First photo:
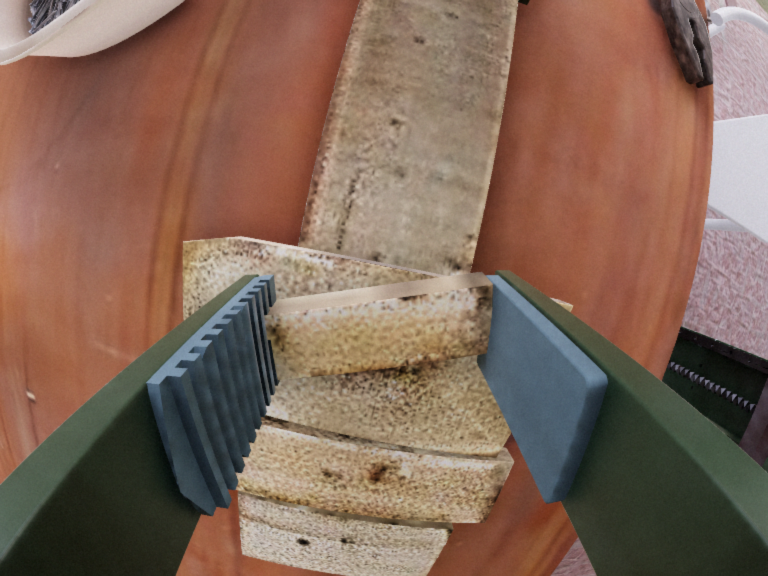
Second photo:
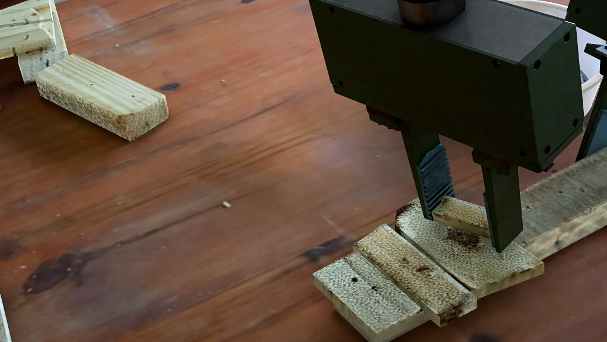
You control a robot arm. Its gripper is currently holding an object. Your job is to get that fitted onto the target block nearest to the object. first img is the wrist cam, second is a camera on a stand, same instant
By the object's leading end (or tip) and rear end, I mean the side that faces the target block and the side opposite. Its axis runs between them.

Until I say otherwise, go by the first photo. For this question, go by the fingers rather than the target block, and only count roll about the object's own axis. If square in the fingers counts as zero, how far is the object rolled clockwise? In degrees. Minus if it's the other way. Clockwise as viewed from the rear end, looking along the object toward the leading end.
-7

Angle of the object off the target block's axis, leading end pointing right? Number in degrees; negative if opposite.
-1

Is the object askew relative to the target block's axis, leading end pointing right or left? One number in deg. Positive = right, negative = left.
-1

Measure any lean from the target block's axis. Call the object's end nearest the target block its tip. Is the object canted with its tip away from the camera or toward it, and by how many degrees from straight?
Tip toward the camera, 11°

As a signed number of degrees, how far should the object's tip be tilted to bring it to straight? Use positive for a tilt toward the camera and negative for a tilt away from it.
-11°

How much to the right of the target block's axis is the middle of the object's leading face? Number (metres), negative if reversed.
0.0033

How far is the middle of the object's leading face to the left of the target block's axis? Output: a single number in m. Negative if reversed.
-0.0033

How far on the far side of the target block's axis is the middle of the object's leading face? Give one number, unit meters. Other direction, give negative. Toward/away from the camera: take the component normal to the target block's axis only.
-0.0111

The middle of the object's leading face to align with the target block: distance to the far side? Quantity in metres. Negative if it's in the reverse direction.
0.0111
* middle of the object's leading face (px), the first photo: x=378, y=318
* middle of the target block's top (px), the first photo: x=363, y=355
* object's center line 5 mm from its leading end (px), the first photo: x=378, y=328
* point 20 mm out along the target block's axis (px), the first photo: x=360, y=389
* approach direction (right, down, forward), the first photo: [-0.03, -0.16, 0.99]
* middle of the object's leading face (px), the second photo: x=473, y=223
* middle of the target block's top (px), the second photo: x=458, y=236
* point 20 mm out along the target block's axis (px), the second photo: x=456, y=211
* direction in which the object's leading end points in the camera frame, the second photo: [0.26, 0.71, 0.65]
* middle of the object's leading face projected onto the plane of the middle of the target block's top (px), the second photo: x=473, y=230
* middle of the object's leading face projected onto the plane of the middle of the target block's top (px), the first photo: x=377, y=313
